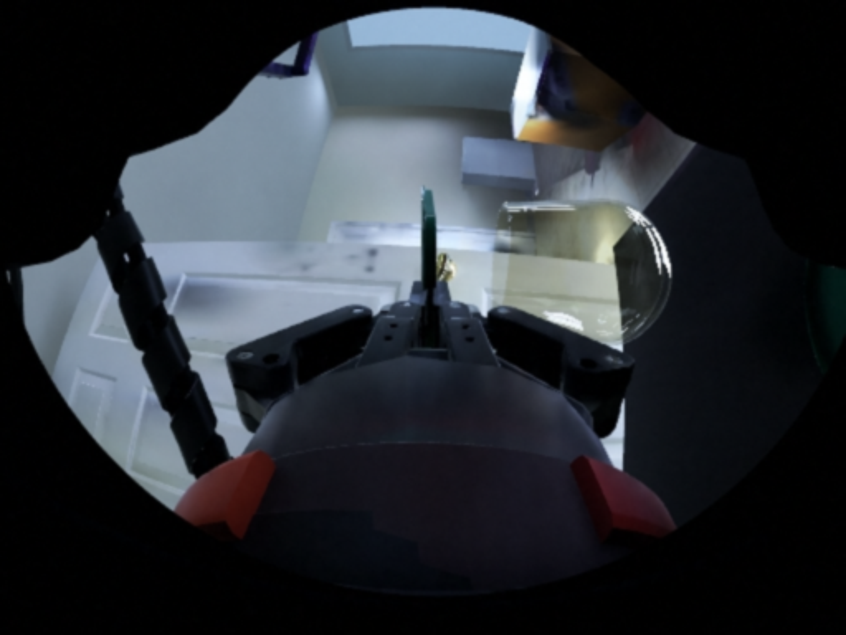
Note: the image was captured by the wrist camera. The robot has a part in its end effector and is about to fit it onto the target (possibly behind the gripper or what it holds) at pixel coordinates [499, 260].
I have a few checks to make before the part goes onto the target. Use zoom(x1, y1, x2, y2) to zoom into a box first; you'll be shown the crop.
zoom(360, 120, 650, 410)
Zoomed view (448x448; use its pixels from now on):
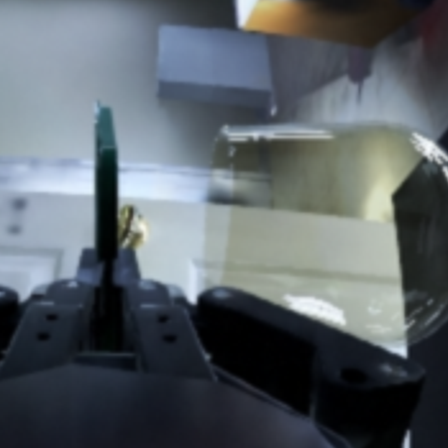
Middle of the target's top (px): [215, 216]
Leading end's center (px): [112, 234]
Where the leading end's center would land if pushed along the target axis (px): [216, 241]

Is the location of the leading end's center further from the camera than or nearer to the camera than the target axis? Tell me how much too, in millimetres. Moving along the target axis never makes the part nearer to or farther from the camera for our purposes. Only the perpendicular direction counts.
Hard to tell from this view: probably between 19.0 mm nearer and 10.0 mm further. I'd look again from closer, or from another side.
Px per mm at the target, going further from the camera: 0.4
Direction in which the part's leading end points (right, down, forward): [1.00, -0.01, 0.01]

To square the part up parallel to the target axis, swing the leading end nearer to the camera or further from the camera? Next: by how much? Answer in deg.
Nearer, 4.2 deg

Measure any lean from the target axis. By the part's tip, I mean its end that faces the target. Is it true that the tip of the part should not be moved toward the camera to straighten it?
No
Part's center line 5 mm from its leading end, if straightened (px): [99, 233]

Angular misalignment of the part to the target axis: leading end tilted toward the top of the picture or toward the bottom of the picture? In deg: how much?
Up, 3.8 deg
